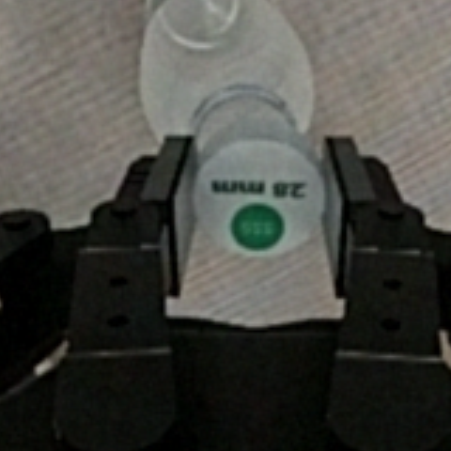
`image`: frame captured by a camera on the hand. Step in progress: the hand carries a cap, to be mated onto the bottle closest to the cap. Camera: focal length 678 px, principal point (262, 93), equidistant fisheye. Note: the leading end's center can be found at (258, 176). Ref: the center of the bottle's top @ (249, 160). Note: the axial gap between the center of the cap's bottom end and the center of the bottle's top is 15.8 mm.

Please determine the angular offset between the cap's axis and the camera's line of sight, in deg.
23°

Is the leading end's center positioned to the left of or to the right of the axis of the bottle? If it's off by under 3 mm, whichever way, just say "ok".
ok

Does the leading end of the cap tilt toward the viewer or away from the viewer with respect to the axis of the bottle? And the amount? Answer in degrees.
Away, 3°

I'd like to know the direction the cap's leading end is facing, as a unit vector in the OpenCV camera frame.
[0.00, -0.28, 0.96]

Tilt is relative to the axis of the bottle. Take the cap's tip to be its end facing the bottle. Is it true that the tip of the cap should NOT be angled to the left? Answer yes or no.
no

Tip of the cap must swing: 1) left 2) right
1

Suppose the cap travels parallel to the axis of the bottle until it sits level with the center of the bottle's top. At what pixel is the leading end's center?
(250, 152)

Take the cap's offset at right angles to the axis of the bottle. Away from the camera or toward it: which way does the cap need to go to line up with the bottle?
away

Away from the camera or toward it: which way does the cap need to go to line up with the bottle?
away

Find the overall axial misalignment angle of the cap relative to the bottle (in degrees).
9°
